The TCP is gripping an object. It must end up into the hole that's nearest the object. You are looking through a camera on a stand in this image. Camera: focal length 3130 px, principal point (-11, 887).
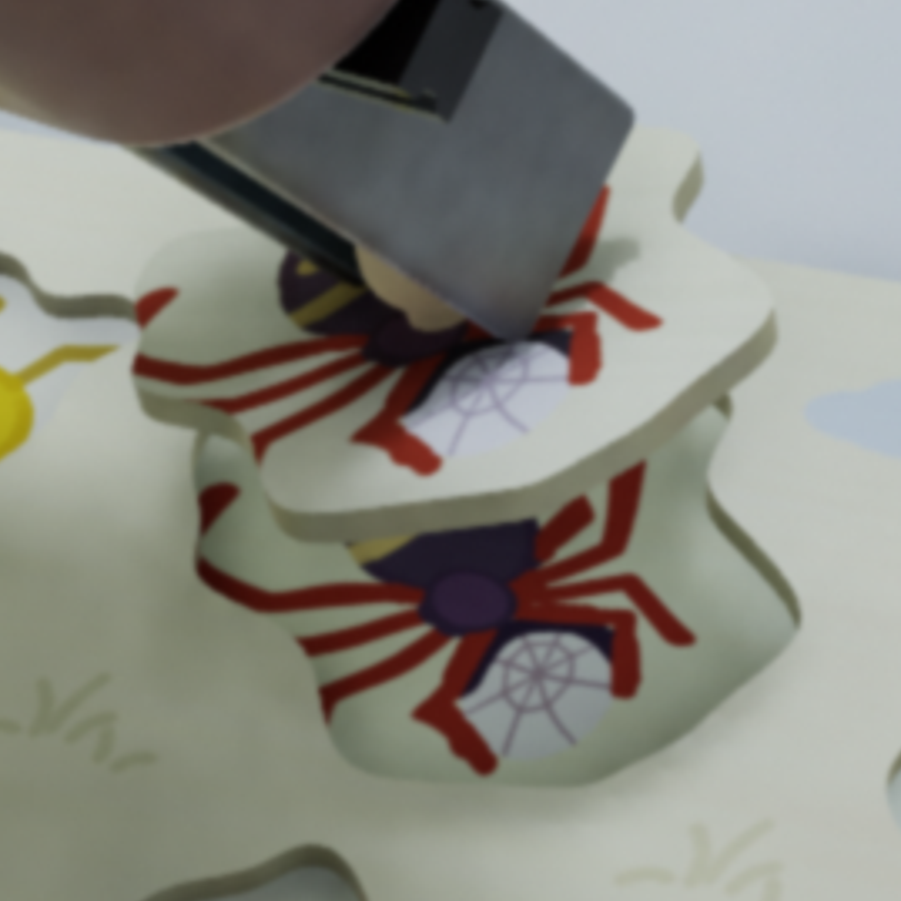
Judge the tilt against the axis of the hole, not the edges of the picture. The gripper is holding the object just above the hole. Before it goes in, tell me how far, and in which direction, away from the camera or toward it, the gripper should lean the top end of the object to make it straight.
11 degrees, toward the camera
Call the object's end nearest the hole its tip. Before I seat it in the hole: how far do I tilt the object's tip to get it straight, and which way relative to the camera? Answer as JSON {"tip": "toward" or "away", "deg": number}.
{"tip": "away", "deg": 11}
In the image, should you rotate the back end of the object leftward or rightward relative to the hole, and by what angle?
Rightward, 11°
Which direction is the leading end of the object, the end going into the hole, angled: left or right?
right
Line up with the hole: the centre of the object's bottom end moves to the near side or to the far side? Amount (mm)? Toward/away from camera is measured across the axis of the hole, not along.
far side, 1.2 mm
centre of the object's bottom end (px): (435, 330)
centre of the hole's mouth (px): (483, 536)
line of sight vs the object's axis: 58 deg
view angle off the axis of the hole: 43 deg
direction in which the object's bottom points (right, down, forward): [0.29, 0.72, 0.63]
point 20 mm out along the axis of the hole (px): (484, 393)
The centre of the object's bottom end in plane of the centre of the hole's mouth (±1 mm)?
no
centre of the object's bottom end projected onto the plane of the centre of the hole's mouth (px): (437, 545)
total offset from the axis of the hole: 4.8 mm
